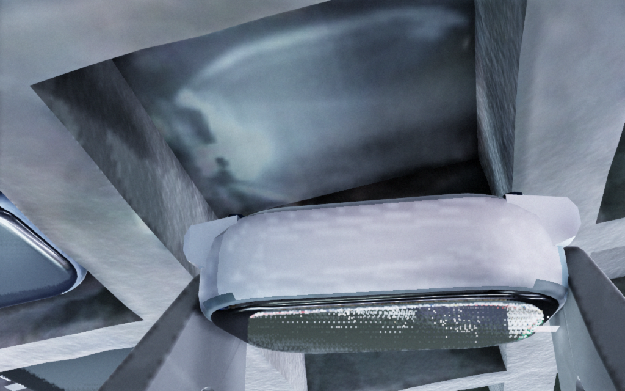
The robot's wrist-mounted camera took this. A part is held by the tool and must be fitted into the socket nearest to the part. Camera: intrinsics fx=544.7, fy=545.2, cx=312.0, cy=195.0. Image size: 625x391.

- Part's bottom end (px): (376, 235)
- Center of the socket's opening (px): (322, 180)
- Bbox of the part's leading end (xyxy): [212, 176, 534, 272]
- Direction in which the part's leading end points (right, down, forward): [0.00, -0.91, 0.41]
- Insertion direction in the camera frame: [-0.09, -0.78, 0.62]
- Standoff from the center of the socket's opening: 9 mm
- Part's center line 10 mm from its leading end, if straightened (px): (388, 296)
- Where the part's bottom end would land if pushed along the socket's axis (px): (367, 189)
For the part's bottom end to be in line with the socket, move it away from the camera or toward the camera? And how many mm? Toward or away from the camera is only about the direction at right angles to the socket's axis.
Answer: 4 mm toward
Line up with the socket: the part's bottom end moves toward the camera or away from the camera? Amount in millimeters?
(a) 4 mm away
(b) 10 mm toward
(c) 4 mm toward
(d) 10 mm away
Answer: c
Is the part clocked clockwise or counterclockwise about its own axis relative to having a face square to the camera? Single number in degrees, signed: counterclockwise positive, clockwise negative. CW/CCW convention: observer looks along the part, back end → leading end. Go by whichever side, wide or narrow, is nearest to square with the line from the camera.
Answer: 4
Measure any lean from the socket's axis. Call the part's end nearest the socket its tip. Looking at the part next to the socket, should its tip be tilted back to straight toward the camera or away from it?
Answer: Its tip should be tilted back away from the camera.
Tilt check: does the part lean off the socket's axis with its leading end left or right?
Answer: Right
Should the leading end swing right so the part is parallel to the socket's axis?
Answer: No
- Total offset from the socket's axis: 8 mm
